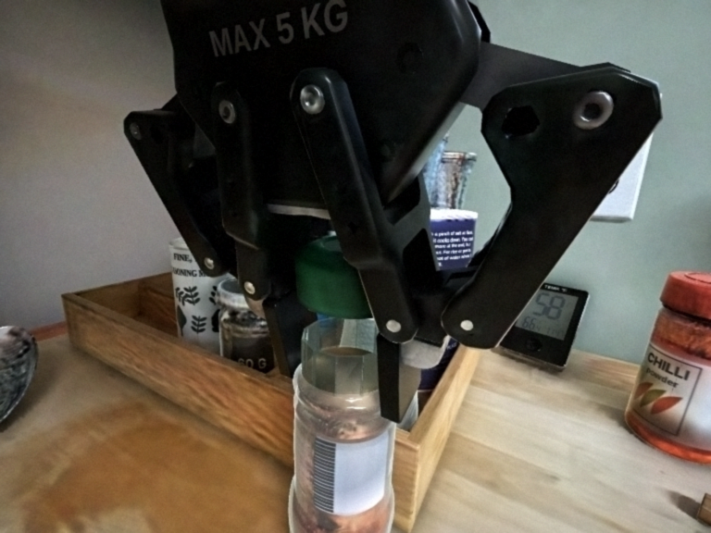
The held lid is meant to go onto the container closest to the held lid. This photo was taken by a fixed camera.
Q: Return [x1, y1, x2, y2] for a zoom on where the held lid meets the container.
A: [250, 220, 420, 390]
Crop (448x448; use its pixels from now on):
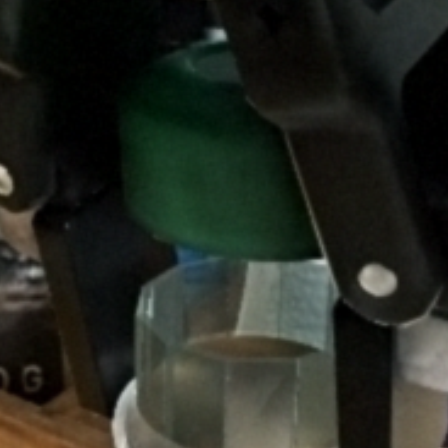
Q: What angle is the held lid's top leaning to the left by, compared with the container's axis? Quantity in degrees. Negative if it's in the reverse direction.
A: 1
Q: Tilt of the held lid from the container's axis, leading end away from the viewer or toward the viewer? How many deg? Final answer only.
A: Away, 5°
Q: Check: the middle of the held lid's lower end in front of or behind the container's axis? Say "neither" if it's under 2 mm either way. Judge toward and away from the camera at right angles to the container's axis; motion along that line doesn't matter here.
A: Behind
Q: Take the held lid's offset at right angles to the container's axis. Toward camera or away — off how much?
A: 2.6 mm away from the camera.
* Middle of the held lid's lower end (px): x=268, y=195
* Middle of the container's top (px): x=259, y=301
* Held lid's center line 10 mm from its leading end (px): x=270, y=127
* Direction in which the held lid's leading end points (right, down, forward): [-0.03, 0.94, 0.33]
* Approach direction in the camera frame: [-0.04, 0.97, 0.25]
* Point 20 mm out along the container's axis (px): x=264, y=165
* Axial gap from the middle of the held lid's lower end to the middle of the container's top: 14.9 mm
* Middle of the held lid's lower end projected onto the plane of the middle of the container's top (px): x=264, y=293
